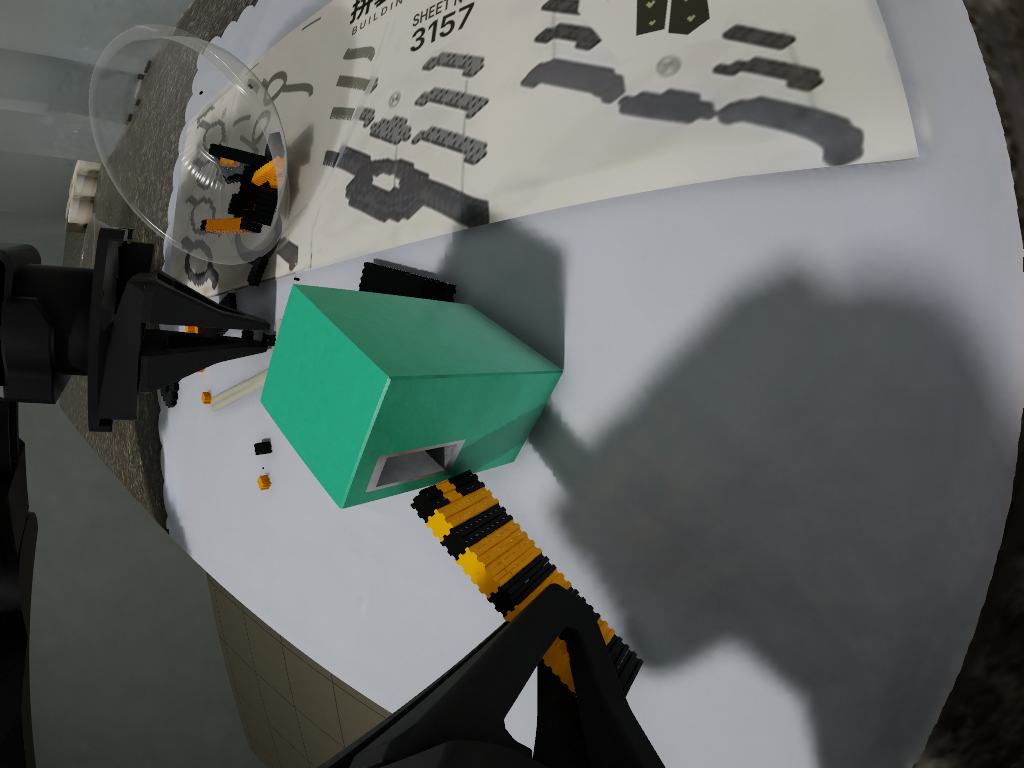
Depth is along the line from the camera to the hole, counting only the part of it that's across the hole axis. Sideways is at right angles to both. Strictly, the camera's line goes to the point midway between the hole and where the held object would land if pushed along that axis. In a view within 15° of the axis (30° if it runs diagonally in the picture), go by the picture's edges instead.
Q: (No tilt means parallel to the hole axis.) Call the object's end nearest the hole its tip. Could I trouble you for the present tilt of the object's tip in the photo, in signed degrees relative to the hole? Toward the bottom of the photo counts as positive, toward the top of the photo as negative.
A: -7°
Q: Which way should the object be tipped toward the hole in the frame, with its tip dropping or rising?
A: dropping
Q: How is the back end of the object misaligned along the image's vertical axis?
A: Tilted down
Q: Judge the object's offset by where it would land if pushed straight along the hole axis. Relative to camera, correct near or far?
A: Near
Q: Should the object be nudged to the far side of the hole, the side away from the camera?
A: No
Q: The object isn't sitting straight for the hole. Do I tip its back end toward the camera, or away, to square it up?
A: Toward
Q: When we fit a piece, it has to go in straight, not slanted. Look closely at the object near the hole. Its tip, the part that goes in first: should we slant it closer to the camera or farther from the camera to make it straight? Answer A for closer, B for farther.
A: B
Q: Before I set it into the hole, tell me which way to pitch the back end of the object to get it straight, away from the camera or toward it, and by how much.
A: Toward the camera by 13°
